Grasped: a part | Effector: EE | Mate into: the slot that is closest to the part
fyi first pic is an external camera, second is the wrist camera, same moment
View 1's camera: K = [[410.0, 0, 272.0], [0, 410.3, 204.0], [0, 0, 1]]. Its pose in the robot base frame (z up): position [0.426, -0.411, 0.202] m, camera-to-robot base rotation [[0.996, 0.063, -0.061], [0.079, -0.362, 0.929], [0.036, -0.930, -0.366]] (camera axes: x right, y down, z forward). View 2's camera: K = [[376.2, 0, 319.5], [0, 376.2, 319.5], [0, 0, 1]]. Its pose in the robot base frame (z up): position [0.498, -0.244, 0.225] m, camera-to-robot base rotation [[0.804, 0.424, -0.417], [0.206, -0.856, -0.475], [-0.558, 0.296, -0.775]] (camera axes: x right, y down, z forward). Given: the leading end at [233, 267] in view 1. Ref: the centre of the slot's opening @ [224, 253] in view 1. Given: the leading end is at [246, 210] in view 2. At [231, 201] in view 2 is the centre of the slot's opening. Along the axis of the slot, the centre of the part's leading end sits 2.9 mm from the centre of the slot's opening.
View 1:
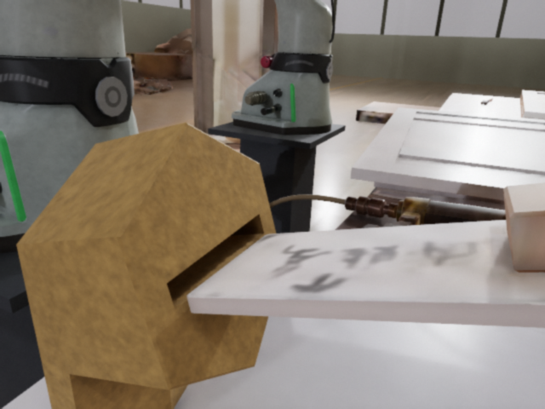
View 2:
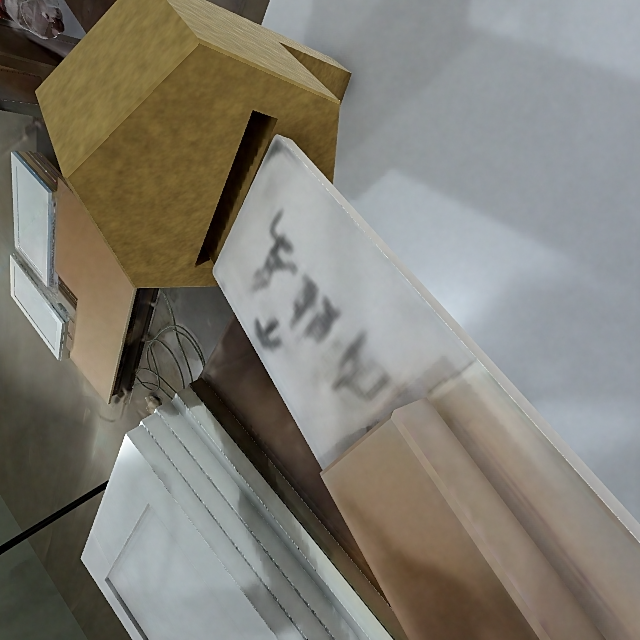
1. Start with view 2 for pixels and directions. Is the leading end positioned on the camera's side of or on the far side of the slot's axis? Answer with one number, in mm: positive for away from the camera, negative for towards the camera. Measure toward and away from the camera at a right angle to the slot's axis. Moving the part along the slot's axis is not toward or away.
4
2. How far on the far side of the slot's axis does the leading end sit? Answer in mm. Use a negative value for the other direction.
4
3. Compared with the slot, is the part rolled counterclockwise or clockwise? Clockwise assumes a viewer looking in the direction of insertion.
Clockwise
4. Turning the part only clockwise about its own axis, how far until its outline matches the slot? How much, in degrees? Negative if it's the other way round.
-3
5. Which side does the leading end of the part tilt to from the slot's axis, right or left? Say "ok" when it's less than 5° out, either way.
ok
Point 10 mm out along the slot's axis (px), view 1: [247, 252]
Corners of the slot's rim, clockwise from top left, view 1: [166, 283], [259, 213], [264, 233], [175, 310]
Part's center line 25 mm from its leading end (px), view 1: [294, 266]
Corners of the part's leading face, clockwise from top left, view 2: [275, 132], [289, 137], [223, 270], [211, 270]
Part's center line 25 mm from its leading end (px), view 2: [277, 257]
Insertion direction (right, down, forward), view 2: [-0.49, -0.75, 0.44]
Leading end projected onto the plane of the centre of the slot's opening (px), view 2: [242, 205]
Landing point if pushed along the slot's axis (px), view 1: [226, 267]
